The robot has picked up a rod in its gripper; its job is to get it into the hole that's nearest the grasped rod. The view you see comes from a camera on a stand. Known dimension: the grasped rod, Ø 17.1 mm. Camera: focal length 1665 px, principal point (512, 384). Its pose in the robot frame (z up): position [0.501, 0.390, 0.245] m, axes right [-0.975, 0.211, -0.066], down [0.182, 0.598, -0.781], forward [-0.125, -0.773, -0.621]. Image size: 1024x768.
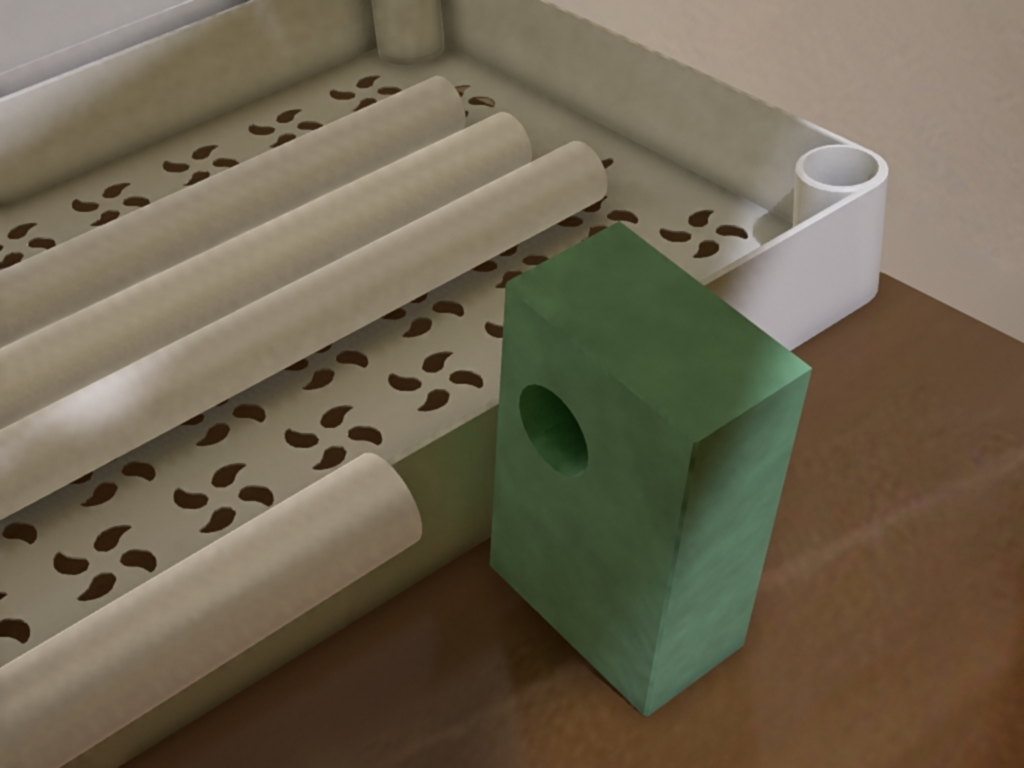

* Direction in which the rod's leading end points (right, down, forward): [0.76, -0.45, 0.47]
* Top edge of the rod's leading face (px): (363, 454)
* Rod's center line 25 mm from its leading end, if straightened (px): (265, 572)
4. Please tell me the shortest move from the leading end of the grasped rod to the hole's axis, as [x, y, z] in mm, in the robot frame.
[-2.5, 4.7, -1.0]
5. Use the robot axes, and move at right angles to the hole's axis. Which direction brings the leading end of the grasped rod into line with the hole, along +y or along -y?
+y
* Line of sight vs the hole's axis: 61 degrees
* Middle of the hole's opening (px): (553, 431)
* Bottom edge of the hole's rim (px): (580, 476)
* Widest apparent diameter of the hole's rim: 105 px
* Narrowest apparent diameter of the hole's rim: 50 px
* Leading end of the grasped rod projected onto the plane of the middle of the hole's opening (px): (532, 413)
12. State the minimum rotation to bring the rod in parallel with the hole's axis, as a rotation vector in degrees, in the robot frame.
[0, -1, 0]
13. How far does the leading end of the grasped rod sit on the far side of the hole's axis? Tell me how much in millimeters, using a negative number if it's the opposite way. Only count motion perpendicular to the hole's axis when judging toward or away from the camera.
2.9
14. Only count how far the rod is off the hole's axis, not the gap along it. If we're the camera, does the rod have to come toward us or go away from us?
toward us
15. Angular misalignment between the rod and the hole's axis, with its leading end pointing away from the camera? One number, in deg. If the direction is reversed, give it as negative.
0
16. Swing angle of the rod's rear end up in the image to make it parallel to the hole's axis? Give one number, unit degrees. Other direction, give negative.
1
